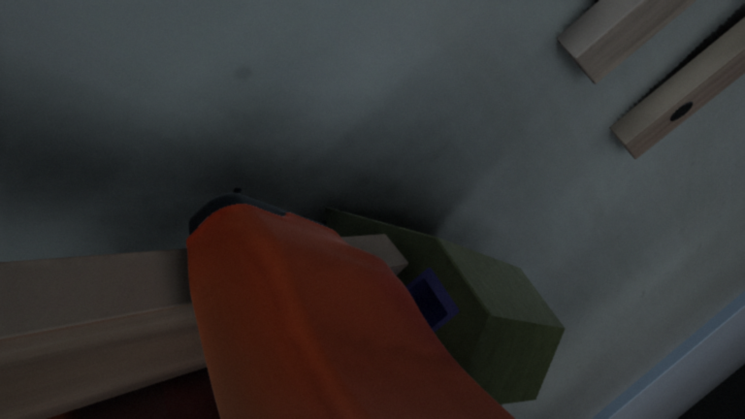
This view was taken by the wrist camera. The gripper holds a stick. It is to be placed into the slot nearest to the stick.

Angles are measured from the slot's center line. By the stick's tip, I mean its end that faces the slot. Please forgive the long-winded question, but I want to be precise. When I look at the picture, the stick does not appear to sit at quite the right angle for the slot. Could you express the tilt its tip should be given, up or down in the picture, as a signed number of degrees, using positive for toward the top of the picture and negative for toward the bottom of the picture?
-10°
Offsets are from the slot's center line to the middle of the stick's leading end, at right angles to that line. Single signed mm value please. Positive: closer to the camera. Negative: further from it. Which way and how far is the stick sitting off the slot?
-6.4
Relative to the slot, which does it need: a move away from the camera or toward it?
toward
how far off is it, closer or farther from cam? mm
farther, 6.4 mm
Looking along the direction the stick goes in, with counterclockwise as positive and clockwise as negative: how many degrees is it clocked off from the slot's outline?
2°
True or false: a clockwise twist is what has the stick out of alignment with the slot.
False
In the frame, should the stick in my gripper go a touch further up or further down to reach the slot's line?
down
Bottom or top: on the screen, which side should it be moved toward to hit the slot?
bottom
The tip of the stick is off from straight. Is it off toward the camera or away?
away
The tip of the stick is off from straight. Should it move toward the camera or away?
toward
